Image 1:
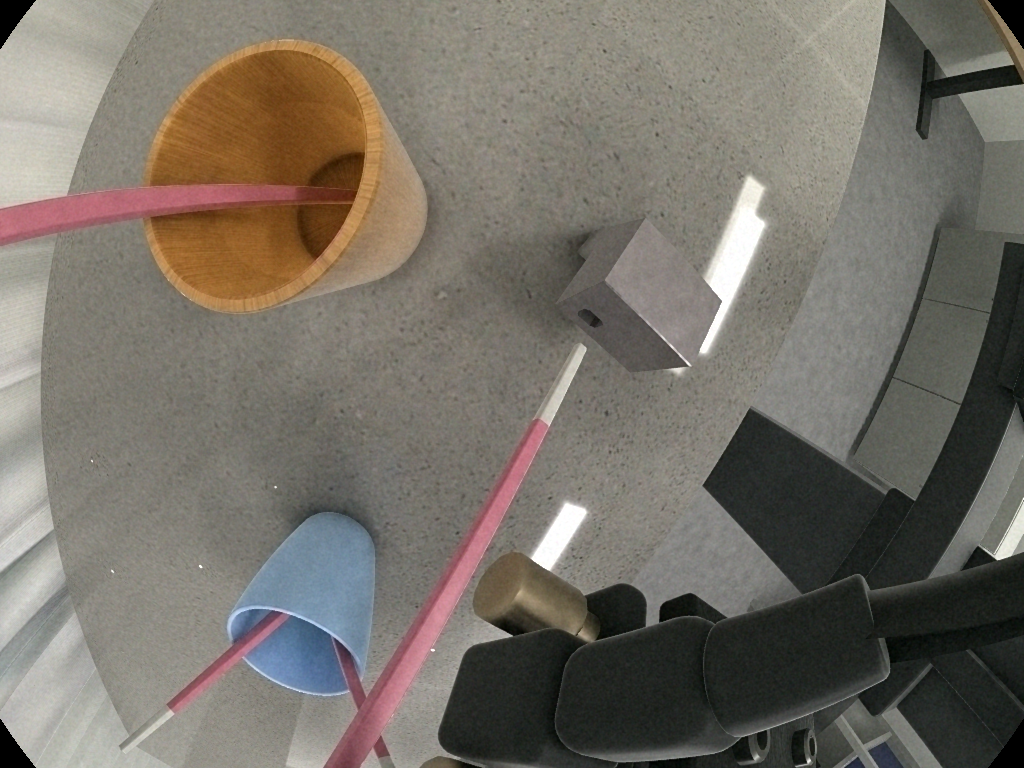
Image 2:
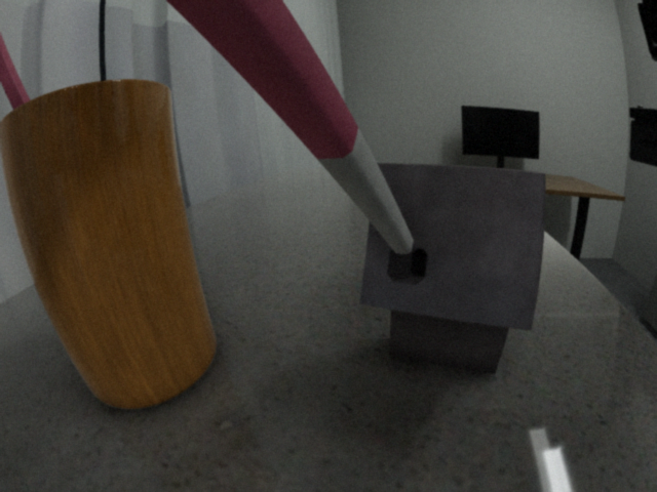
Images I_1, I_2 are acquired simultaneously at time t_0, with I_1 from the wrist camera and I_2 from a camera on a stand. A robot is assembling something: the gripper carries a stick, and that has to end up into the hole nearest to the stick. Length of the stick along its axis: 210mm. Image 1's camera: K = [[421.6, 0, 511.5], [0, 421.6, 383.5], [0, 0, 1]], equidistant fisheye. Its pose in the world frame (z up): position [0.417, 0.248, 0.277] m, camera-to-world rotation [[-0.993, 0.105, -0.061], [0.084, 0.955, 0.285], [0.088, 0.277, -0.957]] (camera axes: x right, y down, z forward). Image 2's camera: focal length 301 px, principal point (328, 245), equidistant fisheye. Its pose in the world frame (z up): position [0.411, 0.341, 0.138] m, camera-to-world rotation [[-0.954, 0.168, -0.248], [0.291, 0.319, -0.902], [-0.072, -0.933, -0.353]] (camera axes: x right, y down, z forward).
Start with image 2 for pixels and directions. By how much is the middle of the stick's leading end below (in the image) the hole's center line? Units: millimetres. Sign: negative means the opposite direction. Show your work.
Leading end at (403, 245), hole at (406, 264)
Gap along the axis ≈ 14.7 mm
Pushed straight in, it lands at (415, 248)
Its miss has a component of 15.7 px toward the top of the picture
Scale that way ≈ 3.54 px/mm
Offset = 15.7 / 3.54 = 4.4 mm
Answer: -4.4
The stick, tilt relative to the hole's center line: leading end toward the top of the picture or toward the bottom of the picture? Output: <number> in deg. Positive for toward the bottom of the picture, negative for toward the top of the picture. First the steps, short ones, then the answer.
Leading end at (403, 245)
30 mm back along its center line: (362, 180)
If it were straight, that would be at (356, 235)
The difference has a component of 56.4 px toward the top of the picture
At about 6.78 px/mm, that's 56.4 / 6.78 = 8.3 mm
Its back end leans asin(8.3 / 30) = 16° that way, so its leading end points toward the bottom of the picture
Answer: 16
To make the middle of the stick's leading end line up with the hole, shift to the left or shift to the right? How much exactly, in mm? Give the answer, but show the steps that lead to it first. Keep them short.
Leading end at (403, 245), hole at (406, 264)
Gap along the axis ≈ 14.7 mm
Pushed straight in, it lands at (415, 248)
Its miss has a component of 8.4 px to the right
Scale that way ≈ 3.44 px/mm
Offset = 8.4 / 3.44 = 2.4 mm
Answer: 2.4 mm left
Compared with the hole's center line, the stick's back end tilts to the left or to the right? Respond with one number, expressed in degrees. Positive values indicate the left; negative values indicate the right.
-1
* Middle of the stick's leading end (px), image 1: (581, 345)
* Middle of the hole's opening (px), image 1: (589, 318)
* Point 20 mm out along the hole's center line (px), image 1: (566, 354)
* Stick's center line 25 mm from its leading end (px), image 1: (557, 392)
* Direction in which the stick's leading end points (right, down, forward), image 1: [0.45, -0.75, 0.48]
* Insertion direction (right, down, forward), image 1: [0.55, -0.80, 0.23]
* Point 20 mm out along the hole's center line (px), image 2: (387, 264)
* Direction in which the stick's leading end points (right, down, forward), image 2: [0.42, 0.32, 0.85]
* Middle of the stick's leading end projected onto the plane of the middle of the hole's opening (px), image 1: (598, 319)
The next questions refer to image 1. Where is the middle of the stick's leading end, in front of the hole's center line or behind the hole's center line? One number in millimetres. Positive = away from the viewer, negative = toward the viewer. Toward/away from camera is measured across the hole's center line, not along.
-3.8
